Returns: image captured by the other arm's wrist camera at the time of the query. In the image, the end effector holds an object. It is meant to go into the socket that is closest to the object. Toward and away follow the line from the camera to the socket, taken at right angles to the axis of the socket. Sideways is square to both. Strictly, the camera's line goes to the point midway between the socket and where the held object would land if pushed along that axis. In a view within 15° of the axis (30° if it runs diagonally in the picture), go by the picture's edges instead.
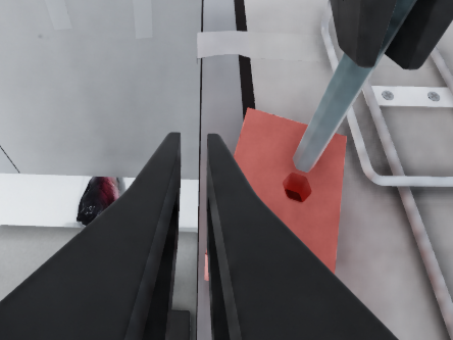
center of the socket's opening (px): (297,187)
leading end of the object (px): (303,161)
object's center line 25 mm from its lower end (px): (317,135)

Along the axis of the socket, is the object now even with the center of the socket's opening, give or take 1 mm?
no
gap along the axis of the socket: 9 mm
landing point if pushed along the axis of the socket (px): (299,171)

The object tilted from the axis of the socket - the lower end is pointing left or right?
left

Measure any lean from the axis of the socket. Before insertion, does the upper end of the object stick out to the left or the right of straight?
right

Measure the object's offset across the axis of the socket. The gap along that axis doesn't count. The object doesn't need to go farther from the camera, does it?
No, it doesn't.

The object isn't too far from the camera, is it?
Yes, it is.

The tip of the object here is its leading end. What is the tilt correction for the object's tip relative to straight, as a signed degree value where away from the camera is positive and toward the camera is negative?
-3.2°
